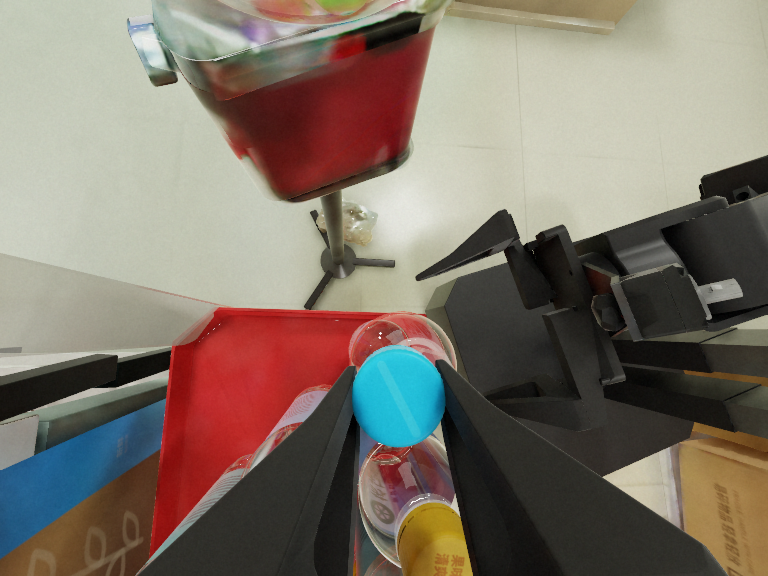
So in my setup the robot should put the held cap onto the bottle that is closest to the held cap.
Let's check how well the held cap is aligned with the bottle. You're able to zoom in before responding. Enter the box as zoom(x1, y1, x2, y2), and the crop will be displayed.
zoom(270, 280, 480, 490)
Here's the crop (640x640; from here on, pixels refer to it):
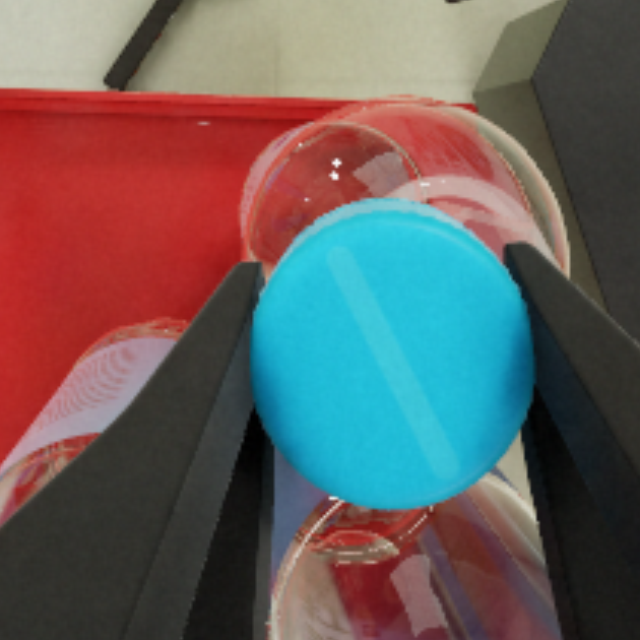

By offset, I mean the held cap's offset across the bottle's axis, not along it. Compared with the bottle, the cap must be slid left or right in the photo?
Right

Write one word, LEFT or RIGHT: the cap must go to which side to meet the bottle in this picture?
RIGHT

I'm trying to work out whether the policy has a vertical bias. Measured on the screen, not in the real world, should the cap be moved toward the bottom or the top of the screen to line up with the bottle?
Top

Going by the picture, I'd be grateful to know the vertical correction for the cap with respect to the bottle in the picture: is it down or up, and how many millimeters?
Up, 1.1 mm

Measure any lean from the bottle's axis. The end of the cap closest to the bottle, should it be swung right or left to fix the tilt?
It should be swung left.
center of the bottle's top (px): (481, 303)
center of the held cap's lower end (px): (387, 323)
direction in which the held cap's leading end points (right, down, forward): [0.02, 0.14, 0.99]
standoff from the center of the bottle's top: 0.0064 m
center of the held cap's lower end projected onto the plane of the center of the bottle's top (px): (378, 314)
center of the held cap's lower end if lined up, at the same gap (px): (495, 311)
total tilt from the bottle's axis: 8°
